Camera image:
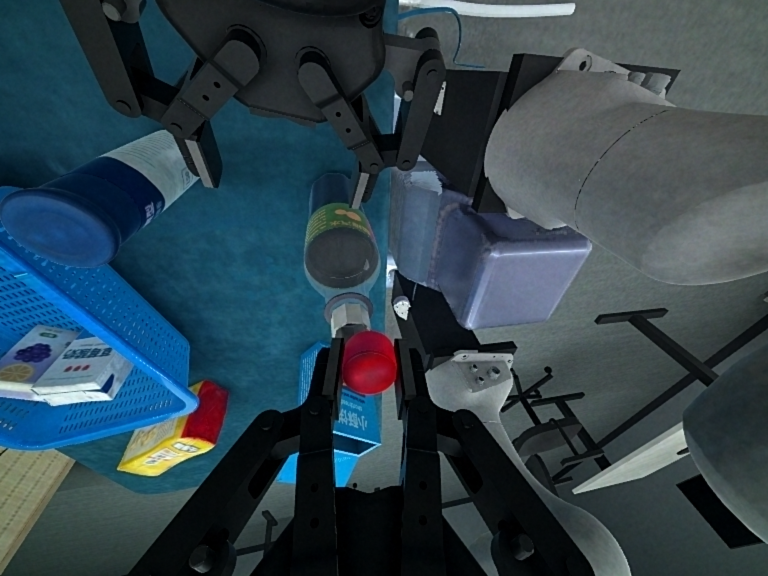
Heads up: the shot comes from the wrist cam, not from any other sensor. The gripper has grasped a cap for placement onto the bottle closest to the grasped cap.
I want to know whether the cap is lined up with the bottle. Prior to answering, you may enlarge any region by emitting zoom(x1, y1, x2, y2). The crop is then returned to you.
zoom(290, 290, 410, 410)
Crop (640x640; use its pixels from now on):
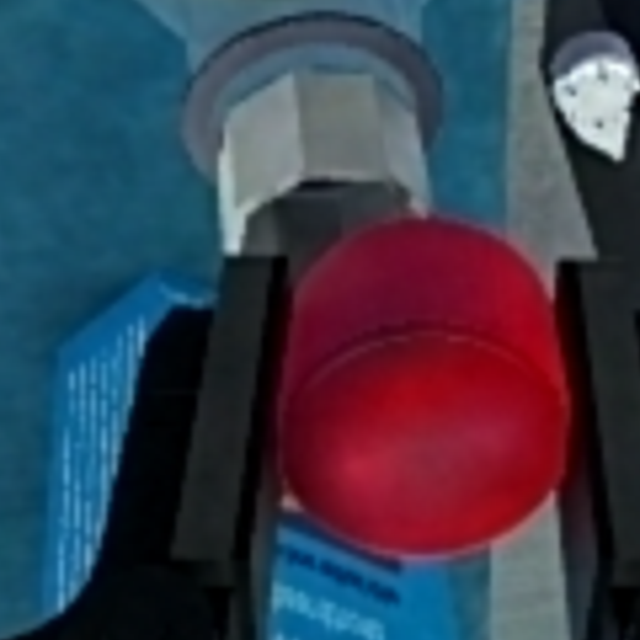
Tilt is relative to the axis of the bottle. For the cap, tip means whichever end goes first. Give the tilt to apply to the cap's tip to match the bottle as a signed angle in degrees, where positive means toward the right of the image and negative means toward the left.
-6°
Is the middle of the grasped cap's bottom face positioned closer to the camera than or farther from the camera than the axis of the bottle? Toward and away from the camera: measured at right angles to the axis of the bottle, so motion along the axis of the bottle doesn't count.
Farther
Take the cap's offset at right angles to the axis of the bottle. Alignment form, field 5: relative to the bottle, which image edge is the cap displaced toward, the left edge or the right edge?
Right edge
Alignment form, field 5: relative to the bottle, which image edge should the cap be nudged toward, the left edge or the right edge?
Left edge
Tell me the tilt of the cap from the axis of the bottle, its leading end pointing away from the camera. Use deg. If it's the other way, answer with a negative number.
19
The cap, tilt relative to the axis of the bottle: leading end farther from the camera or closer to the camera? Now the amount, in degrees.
19° farther
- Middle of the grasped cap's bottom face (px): (422, 335)
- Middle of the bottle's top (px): (330, 240)
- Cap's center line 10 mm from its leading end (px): (423, 390)
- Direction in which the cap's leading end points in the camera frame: [-0.07, -0.36, 0.93]
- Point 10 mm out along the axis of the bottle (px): (338, 310)
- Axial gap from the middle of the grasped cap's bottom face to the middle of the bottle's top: 11 mm
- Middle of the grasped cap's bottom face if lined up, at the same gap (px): (339, 319)
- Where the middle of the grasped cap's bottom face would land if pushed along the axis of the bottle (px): (408, 257)
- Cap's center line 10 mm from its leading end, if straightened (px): (435, 411)
